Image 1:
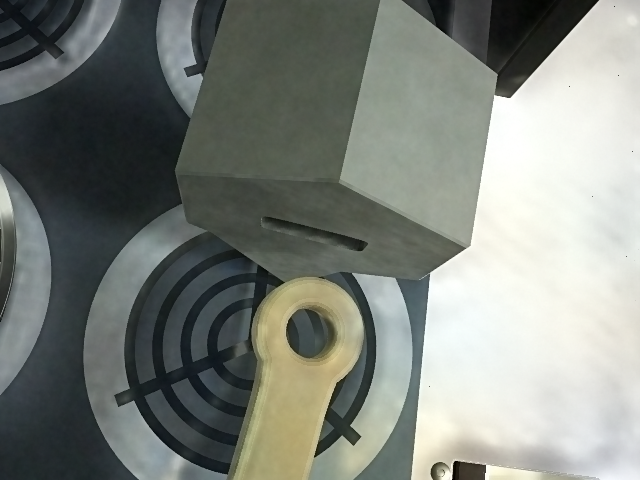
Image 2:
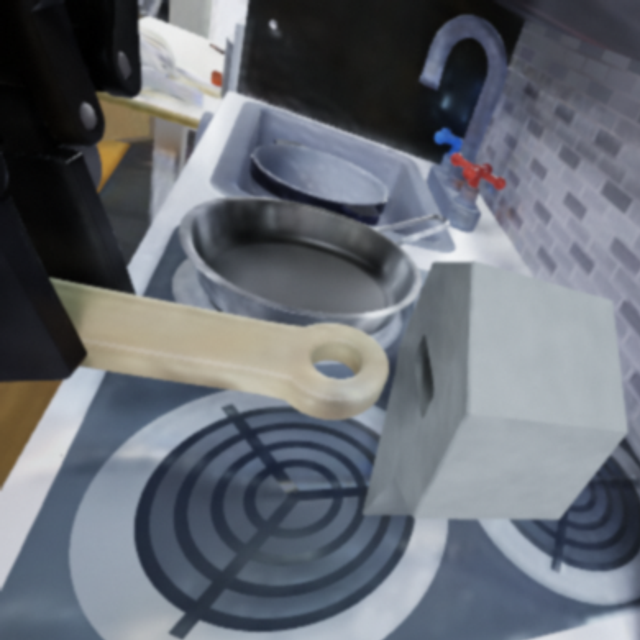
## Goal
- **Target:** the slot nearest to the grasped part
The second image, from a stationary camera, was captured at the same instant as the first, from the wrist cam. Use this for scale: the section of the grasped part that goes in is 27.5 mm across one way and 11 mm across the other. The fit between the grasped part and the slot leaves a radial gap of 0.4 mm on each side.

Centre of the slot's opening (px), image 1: (313, 234)
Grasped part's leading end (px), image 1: (323, 281)
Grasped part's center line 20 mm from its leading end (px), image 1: (300, 356)
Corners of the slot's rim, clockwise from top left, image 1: (262, 214), (370, 241), (360, 252), (259, 227)
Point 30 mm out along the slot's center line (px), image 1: (287, 346)
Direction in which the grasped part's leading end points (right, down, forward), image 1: [0.28, -0.93, 0.26]
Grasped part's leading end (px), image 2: (385, 379)
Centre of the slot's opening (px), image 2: (423, 373)
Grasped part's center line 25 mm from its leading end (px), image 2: (289, 362)
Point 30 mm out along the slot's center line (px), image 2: (318, 357)
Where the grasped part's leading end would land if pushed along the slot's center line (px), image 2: (425, 384)
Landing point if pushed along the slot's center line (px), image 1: (332, 238)
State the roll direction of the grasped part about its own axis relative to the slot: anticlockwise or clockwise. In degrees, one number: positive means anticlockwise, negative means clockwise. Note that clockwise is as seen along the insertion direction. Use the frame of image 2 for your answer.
-9
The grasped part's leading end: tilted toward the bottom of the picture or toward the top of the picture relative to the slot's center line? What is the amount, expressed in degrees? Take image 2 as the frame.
1° down
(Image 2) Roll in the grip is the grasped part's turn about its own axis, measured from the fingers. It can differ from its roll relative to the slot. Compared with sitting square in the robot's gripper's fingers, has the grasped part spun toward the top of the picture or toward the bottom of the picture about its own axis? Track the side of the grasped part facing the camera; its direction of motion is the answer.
Down
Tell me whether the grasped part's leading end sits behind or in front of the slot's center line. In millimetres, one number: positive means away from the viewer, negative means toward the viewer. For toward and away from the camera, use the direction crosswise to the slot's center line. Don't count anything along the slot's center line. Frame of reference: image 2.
-4.1
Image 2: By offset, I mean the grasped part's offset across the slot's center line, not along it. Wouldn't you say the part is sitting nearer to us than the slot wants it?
Yes
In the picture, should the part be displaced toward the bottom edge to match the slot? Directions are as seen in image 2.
No
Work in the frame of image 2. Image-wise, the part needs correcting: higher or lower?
Higher
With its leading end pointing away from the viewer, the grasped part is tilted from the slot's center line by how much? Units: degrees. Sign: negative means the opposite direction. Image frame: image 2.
-4
